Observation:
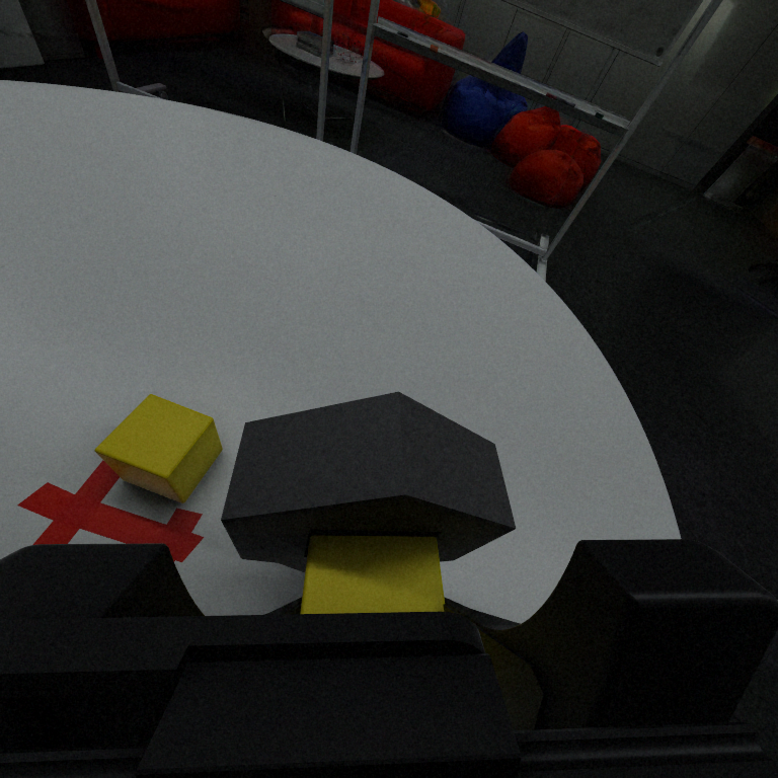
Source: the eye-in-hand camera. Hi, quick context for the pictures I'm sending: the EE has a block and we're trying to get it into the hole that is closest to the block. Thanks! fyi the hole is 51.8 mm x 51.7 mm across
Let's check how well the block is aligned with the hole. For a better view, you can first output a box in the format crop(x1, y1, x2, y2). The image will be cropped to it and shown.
crop(250, 430, 500, 680)
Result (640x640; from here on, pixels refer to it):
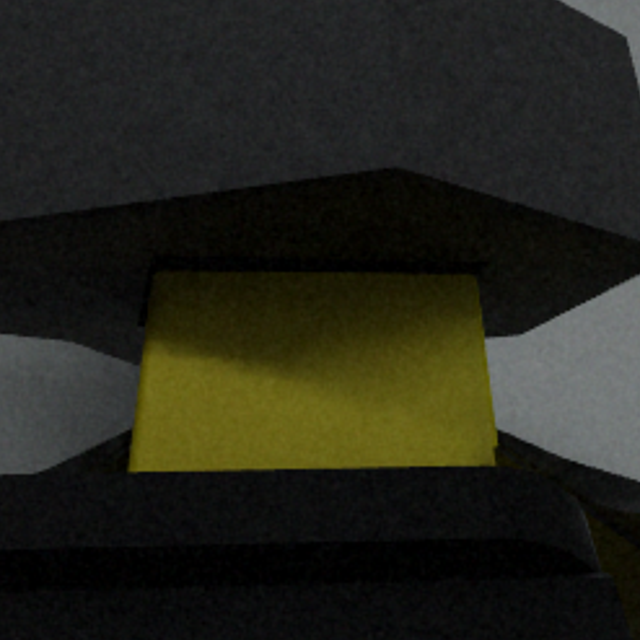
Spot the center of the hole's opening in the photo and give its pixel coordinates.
(296, 298)
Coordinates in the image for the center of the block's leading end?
(301, 324)
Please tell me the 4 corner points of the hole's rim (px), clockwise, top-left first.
(151, 254), (491, 262), (400, 329), (137, 327)
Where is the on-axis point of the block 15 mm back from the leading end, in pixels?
(301, 425)
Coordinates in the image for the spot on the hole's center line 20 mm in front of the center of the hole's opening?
(296, 433)
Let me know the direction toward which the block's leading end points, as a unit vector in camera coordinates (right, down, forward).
[-0.04, -0.71, 0.70]
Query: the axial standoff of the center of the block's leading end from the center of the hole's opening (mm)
4.1
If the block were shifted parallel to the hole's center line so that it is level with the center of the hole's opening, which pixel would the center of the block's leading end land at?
(301, 298)
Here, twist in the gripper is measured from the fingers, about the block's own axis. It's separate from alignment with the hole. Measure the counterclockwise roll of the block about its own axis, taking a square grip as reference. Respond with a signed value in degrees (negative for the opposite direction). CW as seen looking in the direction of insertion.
-6
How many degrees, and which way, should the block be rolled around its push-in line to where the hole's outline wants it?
5° clockwise.
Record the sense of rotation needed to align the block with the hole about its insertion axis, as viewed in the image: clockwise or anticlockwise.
clockwise
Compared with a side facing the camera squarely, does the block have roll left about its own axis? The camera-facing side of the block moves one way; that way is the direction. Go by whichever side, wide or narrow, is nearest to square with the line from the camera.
no
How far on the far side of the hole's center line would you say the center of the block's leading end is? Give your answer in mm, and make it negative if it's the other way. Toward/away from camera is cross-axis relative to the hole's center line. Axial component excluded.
0.6
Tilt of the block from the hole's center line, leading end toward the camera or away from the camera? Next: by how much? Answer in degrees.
8° away
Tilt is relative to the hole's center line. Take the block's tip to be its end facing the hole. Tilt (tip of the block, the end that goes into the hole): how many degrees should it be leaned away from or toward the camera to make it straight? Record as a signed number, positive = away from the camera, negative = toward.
-8°
